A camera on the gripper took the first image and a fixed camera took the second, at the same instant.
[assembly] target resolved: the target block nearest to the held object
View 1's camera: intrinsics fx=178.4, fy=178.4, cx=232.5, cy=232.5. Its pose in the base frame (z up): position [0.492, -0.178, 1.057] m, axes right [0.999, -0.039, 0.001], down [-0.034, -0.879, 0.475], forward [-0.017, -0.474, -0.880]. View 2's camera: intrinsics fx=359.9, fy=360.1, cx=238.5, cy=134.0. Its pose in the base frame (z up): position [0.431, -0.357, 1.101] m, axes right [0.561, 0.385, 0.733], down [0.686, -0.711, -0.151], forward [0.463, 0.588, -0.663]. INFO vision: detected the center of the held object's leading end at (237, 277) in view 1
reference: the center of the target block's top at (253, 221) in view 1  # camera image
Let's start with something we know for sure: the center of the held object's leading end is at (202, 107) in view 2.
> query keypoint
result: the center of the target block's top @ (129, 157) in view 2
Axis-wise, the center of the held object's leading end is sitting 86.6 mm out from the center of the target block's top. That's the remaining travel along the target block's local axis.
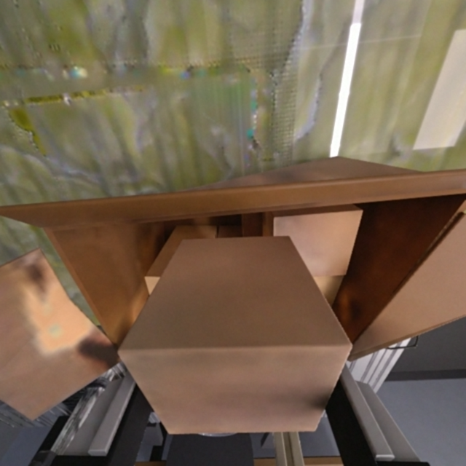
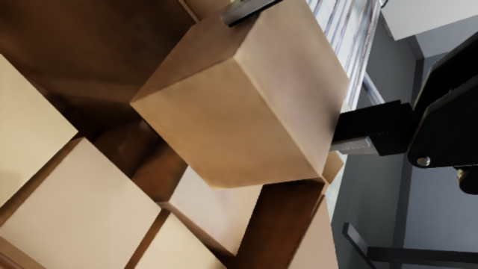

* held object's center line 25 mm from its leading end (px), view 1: (239, 313)
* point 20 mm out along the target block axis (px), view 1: (255, 230)
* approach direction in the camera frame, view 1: [0.00, -0.47, 0.88]
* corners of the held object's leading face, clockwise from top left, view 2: (191, 26), (255, 110), (213, 191), (126, 101)
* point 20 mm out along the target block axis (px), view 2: (146, 153)
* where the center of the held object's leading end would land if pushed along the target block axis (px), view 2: (112, 134)
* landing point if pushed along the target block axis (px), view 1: (235, 219)

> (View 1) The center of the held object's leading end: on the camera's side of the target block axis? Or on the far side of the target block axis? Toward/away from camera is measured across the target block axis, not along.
camera's side

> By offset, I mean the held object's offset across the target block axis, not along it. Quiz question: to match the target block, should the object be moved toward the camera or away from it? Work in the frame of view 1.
Away from it

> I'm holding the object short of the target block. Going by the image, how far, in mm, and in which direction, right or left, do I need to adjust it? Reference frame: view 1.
18.0 mm, right

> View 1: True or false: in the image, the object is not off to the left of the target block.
False
